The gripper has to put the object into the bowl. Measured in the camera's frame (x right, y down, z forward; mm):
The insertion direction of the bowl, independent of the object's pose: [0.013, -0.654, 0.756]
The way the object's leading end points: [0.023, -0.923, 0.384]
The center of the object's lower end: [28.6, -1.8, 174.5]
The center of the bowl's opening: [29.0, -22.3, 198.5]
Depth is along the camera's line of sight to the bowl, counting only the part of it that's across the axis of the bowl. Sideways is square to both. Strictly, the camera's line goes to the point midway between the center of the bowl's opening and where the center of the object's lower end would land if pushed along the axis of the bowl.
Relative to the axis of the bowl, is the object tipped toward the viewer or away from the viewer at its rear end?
away
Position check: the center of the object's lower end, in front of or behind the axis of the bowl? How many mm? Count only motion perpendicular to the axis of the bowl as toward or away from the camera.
0.2 mm in front
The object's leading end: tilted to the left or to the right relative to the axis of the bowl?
right
